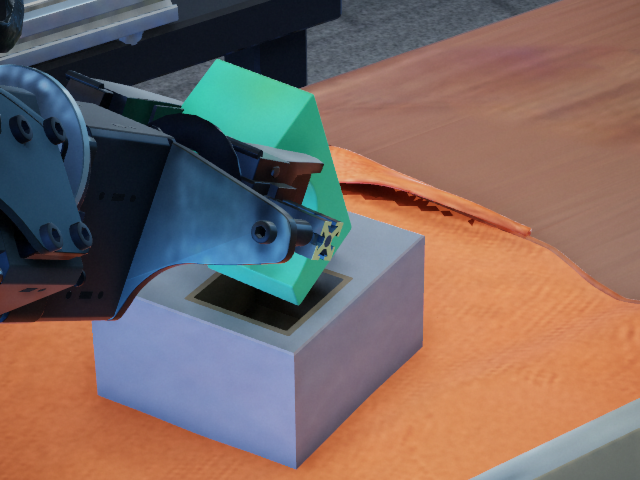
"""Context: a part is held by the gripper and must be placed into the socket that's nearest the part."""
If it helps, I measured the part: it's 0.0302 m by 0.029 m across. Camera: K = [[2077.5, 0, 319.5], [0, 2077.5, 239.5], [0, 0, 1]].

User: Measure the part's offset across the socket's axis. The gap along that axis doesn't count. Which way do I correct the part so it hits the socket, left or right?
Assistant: left
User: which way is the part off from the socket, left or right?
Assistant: right
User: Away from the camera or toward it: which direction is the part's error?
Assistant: Away from the camera.
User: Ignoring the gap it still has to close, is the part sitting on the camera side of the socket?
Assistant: No
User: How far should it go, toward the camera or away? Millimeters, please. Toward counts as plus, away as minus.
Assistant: +4.8 mm
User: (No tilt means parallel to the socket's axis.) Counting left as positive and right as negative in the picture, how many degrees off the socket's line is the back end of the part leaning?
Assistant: 10°
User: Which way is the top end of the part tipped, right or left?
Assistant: It's tipped left.
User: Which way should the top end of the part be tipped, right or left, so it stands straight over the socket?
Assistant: It should be tipped right.
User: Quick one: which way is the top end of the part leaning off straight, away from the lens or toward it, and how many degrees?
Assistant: Toward the lens, 22°
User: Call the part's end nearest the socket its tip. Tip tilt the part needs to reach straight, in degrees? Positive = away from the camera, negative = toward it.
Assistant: -22°
